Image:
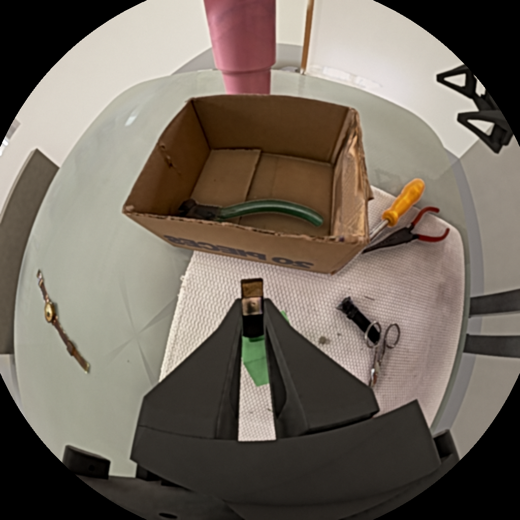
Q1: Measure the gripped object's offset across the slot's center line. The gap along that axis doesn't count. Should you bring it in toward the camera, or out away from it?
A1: Out away from it
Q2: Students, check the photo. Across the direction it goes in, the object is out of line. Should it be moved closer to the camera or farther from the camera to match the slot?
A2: Farther
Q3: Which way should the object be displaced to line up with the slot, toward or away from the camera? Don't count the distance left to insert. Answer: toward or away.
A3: away
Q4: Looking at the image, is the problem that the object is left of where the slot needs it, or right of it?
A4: It's left of it.
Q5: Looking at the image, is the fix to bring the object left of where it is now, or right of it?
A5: The fix is to bring it right.
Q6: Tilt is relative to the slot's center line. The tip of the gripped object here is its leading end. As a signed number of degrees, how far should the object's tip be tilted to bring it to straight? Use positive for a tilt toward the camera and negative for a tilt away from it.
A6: +5°
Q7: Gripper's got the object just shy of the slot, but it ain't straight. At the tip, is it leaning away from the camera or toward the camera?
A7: Away
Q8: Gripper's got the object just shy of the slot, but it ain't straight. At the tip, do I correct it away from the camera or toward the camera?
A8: Toward
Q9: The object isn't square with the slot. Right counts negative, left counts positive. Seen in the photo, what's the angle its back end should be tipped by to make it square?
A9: 14°
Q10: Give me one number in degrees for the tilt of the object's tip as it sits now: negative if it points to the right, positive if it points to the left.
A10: +14°
